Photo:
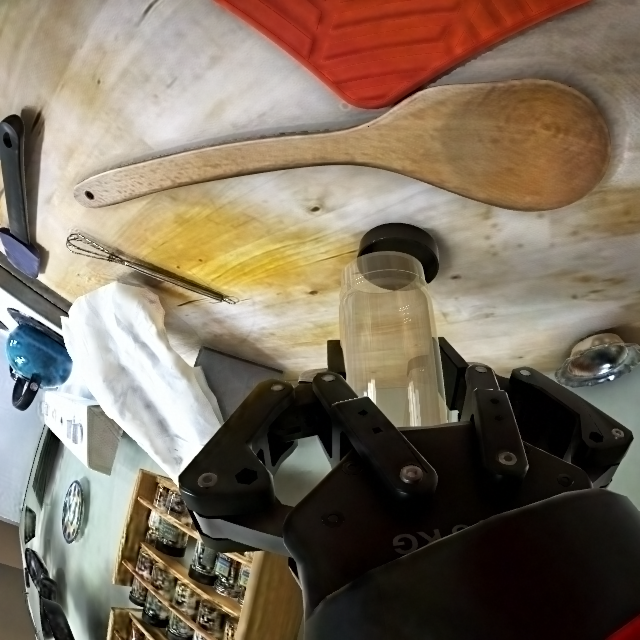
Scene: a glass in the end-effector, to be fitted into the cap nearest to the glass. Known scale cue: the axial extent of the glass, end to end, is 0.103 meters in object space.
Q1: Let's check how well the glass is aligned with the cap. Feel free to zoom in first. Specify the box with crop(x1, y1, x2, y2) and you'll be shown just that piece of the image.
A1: crop(200, 80, 590, 470)
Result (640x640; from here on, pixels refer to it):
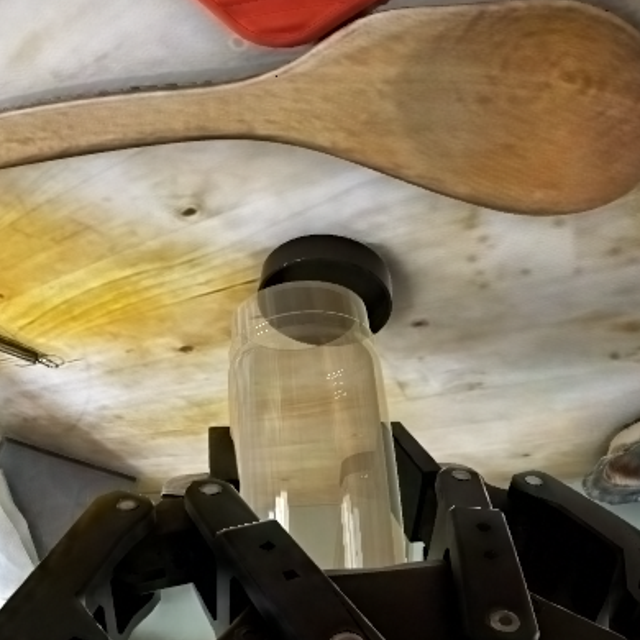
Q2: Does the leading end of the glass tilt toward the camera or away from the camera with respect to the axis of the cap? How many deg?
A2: Toward, 7°
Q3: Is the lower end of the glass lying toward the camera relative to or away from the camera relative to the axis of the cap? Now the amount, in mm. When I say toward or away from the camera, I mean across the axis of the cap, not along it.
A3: Toward, 11.4 mm
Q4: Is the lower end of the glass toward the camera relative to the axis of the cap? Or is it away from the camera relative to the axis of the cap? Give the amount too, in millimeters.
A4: Toward, 11.4 mm
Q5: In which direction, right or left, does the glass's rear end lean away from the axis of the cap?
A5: Right
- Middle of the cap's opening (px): (324, 306)
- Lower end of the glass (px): (298, 320)
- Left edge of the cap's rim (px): (259, 300)
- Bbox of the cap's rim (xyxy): [260, 260, 388, 344]
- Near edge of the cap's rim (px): (329, 260)
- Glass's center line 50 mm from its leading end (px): (313, 469)
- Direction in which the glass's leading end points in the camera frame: [-0.01, -0.91, 0.41]
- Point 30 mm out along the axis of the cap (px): (318, 375)
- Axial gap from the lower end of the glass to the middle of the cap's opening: 16.9 mm
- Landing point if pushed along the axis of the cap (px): (302, 282)
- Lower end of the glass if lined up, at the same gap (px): (321, 343)
